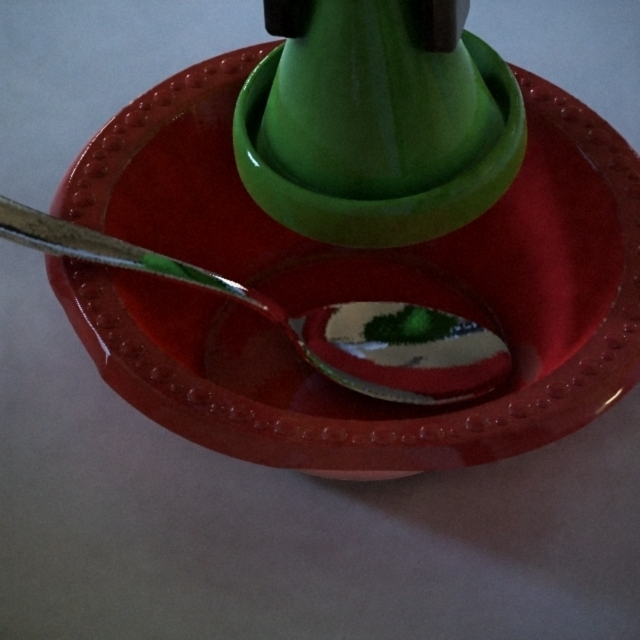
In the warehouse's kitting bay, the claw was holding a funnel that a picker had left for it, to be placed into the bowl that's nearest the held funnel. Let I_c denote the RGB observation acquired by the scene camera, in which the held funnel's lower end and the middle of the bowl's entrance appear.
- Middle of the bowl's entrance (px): (364, 223)
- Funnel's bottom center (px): (380, 143)
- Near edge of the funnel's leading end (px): (376, 252)
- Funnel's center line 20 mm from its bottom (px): (374, 83)
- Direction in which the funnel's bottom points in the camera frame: [0.09, 0.64, 0.76]
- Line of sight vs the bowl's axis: 47°
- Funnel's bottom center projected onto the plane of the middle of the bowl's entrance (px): (379, 162)
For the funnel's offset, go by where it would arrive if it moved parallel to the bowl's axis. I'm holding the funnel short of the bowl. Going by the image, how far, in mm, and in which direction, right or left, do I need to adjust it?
2.7 mm, left
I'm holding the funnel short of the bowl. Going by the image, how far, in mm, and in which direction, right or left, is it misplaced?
2.7 mm, right
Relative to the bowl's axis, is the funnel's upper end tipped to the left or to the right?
Left
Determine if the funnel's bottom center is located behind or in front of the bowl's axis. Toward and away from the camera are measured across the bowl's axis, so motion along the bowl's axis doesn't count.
Behind
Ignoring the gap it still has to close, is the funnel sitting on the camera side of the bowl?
No
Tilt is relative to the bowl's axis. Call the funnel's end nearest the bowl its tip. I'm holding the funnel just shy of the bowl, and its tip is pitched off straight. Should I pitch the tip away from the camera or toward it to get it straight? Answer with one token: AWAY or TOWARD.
TOWARD
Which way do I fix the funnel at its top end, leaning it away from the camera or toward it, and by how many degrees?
Away from the camera, 5°
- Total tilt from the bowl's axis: 8°
